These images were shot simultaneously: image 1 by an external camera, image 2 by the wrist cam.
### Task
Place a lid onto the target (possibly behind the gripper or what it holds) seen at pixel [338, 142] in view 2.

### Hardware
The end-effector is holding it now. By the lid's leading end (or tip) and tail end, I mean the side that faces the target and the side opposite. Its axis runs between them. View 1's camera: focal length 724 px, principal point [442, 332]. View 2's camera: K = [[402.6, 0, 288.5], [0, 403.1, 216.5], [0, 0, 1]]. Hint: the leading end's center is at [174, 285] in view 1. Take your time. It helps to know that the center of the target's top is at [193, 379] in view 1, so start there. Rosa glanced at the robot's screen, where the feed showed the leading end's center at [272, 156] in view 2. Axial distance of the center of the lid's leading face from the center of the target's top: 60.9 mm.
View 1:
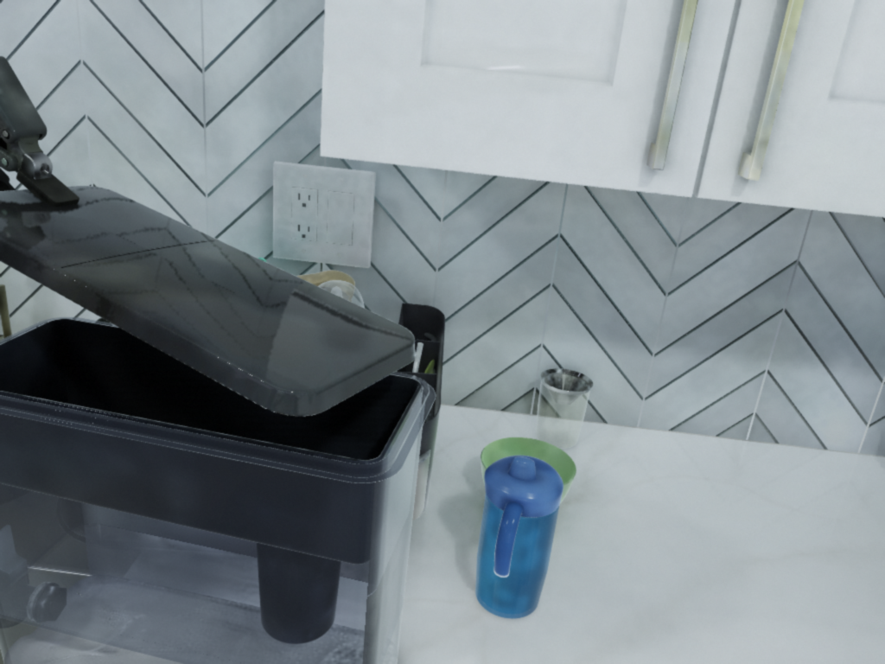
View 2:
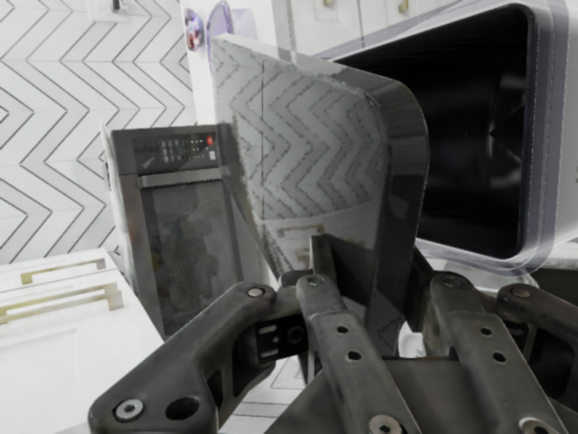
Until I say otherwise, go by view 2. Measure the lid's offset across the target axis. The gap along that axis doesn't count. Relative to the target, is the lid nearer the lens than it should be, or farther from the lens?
Nearer
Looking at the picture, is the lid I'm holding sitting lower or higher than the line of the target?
lower
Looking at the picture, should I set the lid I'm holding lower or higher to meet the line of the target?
higher
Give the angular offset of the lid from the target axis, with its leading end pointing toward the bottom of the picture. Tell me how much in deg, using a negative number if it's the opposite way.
0
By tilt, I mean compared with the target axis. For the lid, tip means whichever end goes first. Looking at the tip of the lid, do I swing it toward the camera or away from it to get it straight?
Away
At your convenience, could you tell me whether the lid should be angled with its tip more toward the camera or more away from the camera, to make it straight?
Away
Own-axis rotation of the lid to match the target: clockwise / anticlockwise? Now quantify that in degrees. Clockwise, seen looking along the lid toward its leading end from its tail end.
16 deg anticlockwise
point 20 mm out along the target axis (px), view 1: [192, 351]
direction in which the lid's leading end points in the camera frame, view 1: [-0.26, 0.89, 0.38]
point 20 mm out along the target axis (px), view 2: [315, 144]
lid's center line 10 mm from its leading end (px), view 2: [257, 158]
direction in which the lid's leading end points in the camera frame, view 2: [0.94, -0.14, 0.30]
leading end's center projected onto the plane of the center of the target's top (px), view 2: [349, 148]
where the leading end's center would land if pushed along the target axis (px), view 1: [178, 373]
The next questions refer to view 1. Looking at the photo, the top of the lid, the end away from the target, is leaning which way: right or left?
right
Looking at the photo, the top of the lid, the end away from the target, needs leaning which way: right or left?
left
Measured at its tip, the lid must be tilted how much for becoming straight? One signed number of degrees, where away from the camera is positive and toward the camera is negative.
-5°
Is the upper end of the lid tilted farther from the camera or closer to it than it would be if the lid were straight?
closer
